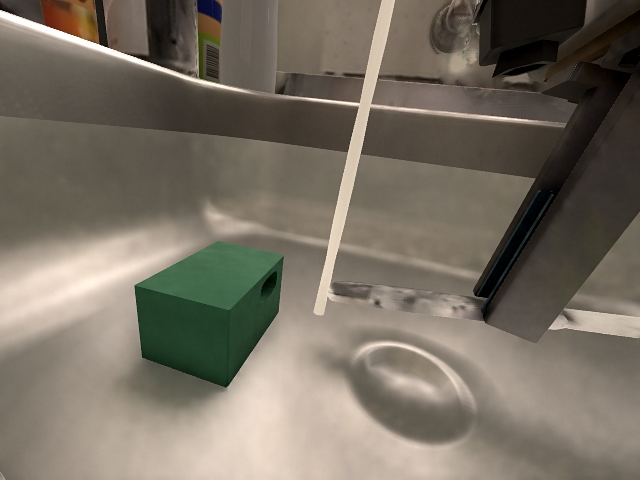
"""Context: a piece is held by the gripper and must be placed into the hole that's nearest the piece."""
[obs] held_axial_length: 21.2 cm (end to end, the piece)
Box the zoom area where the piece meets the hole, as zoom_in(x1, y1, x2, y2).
zoom_in(160, 140, 440, 420)
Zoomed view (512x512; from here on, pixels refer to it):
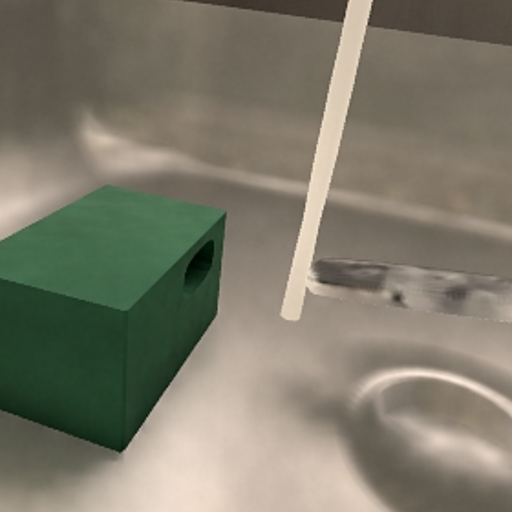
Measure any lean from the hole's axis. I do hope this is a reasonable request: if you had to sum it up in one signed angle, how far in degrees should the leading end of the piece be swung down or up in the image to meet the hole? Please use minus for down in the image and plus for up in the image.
+5.2°
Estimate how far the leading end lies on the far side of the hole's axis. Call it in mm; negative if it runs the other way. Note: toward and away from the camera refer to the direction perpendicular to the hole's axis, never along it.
9.7
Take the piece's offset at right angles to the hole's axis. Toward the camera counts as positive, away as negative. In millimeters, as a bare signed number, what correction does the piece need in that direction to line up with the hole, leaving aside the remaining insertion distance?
9.7
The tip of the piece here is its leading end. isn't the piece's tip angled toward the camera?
no
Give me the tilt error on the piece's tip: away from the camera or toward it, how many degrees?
Away from the camera, 9.7°
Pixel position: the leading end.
(310, 273)
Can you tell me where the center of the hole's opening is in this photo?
(199, 267)
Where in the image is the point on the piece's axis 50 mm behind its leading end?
(496, 297)
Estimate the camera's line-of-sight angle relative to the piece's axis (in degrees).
74.4°
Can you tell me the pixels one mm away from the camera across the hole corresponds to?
1.1
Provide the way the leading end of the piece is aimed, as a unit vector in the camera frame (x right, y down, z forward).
[-0.95, -0.07, 0.32]
